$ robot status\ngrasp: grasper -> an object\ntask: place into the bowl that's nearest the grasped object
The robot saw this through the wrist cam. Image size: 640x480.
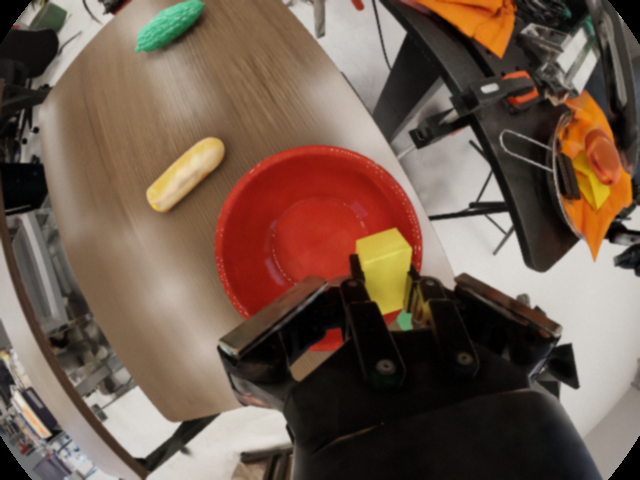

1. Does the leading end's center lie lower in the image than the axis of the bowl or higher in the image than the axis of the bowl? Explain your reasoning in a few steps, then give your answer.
Leading end at (374, 260), bowl at (314, 255)
Gap along the axis ≈ 7.8 mm
Pushed straight in, it lands at (372, 258)
Its miss has a component of 2.4 px down in the image
Scale that way ≈ 1.37 px/mm
Offset = 2.4 / 1.37 = 1.8 mm
So: Lower
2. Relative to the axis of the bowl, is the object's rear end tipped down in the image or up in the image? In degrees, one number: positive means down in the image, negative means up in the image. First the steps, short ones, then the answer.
Leading end at (374, 260)
30 mm back along its center line: (381, 281)
If it were straight, that would be at (382, 270)
The difference has a component of 11.2 px down in the image
At about 1.65 px/mm, that's 11.2 / 1.65 = 6.8 mm
Its rear end leans asin(6.8 / 30) = 13° that way, so its leading end points up in the image
So: 13
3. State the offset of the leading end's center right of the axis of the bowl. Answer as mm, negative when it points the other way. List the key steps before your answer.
Leading end at (374, 260), bowl at (314, 255)
Gap along the axis ≈ 7.8 mm
Pushed straight in, it lands at (372, 258)
Its miss has a component of 58.1 px right
Scale that way ≈ 1.39 px/mm
Offset = 58.1 / 1.39 = 41.8 mm
So: 41.8
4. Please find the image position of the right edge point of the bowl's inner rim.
(414, 255)
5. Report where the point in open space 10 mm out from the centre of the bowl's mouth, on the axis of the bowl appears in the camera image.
(313, 258)
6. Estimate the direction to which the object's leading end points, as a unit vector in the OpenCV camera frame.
[0.05, -0.34, 0.94]
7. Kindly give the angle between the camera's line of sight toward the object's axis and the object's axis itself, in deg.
26°
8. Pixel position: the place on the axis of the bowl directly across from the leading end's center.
(314, 257)
